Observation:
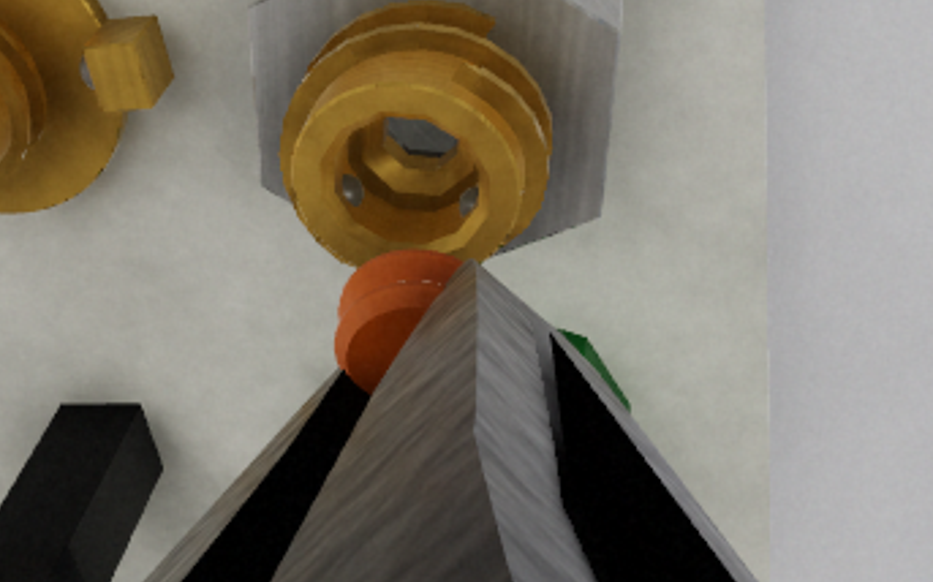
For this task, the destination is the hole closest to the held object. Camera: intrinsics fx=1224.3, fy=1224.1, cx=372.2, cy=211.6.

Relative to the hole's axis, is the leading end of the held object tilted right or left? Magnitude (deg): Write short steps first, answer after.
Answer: Leading end at [416, 301]
10 mm back along its center line: [413, 389]
If it were straight, that would be at [394, 386]
The difference has a component of 19.4 px right
At about 14.11 px/mm, that's 19.4 / 14.11 = 1.4 mm
Its rear end leans asin(1.4 / 10) = 8° that way, so its leading end points left
Final answer: 8 degrees left
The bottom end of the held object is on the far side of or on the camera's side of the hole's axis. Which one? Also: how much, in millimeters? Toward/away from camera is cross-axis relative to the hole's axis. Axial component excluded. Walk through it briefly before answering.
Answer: Leading end at [416, 301], hole at [403, 188]
Gap along the axis ≈ 12.4 mm
Pushed straight in, it lands at [440, 214]
Its miss has a component of 14.6 px away from the camera
Scale that way ≈ 9.68 px/mm
Offset = 14.6 / 9.68 = 1.5 mm
Final answer: 1.5 mm to the far side
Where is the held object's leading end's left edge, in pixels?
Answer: [341, 285]
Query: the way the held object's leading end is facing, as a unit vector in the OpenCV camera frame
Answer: [0.05, -0.56, 0.82]
